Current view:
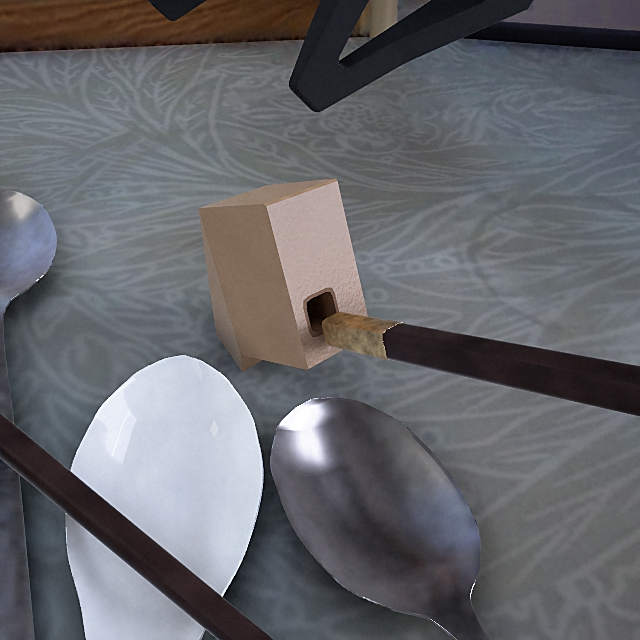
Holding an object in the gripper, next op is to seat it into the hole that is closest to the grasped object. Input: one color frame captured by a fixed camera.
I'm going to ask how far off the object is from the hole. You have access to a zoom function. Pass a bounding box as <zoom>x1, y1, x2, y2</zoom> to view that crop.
<zoom>260, 240, 410, 390</zoom>
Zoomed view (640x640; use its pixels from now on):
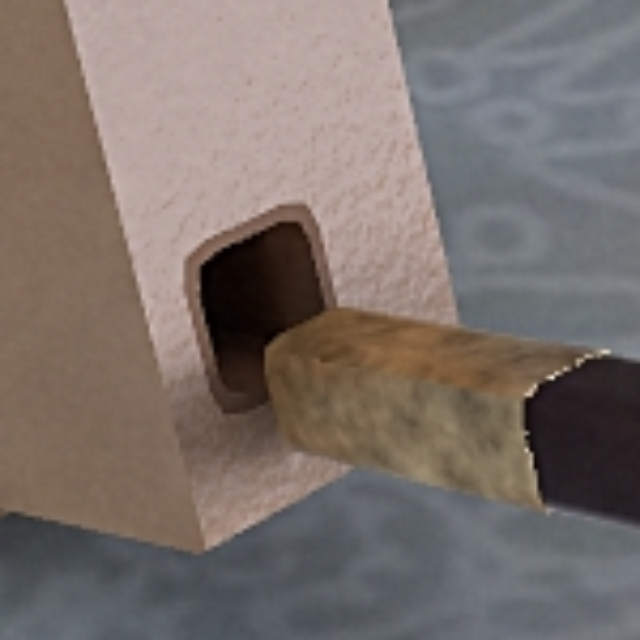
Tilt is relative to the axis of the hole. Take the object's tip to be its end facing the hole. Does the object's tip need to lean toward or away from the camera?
It needs to lean toward the camera.
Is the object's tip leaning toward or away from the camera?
It's leaning away from the camera.
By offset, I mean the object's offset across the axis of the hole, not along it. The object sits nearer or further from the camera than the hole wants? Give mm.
Further, 2.3 mm.
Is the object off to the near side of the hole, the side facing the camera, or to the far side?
far
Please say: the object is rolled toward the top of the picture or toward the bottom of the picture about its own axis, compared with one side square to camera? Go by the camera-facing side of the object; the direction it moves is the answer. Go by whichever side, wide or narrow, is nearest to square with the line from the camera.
Down
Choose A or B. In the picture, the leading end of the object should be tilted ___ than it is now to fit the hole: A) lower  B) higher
A
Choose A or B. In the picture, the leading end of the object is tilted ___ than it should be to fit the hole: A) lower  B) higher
B
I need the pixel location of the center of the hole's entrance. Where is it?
(265, 307)
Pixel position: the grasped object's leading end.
(308, 376)
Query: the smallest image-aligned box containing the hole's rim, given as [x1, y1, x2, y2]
[190, 210, 336, 406]
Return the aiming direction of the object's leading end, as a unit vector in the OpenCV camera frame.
[-0.61, -0.12, 0.79]
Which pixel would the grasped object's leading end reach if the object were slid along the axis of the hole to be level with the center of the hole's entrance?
(287, 373)
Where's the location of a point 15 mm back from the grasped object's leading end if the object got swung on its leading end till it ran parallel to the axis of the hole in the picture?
(496, 404)
